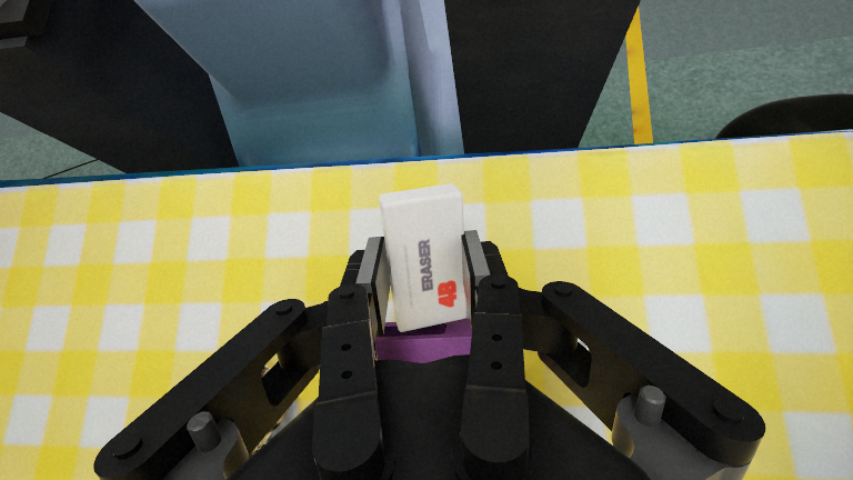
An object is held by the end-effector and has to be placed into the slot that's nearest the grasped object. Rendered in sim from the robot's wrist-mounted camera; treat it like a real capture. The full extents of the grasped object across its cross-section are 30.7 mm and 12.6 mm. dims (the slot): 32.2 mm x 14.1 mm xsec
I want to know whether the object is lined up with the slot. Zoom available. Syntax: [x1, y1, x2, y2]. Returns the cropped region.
[310, 150, 530, 370]
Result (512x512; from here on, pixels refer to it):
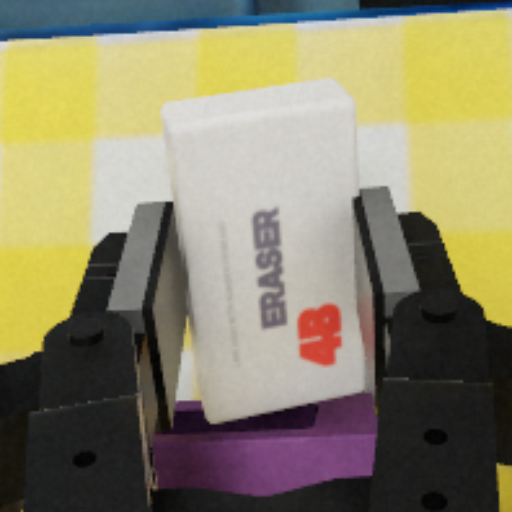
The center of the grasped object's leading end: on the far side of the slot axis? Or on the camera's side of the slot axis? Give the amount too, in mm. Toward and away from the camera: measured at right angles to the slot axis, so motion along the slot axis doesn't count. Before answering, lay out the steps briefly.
Leading end at (281,391), slot at (234,419)
Gap along the axis ≈ 5.5 mm
Pushed straight in, it lands at (283,419)
Its miss has a component of 4.7 px towards the camera
Scale that way ≈ 1.69 px/mm
Offset = 4.7 / 1.69 = 2.8 mm
Final answer: Camera's side, 2.8 mm
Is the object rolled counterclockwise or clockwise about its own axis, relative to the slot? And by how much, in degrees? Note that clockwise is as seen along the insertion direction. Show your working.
Across its leading end, its midline runs from (202,408) to (357,375)
Matched to the slot, that would run from (202,391) to (361,391)
So it's rolled about 19° counterclockwise
Final answer: Counterclockwise, 19 degrees
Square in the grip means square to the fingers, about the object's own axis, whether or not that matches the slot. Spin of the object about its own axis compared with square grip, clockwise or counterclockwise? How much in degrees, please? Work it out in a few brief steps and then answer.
Across its leading end, its midline runs from (202,408) to (357,375)
Square in the fingers, that would run from (201,396) to (361,386)
So it's rolled about 13° counterclockwise
Final answer: Counterclockwise, 13 degrees
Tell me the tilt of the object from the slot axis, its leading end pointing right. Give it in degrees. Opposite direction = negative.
0
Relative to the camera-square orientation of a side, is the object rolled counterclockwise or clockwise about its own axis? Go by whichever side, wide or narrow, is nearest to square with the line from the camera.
Counterclockwise
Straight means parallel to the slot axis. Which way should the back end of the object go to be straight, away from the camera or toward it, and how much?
Away from the camera, 20 degrees.
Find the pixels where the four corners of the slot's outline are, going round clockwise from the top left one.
(162,411), (319,404), (313,428), (144,435)
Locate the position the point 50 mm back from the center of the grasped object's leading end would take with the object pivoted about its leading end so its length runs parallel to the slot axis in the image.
(257,130)
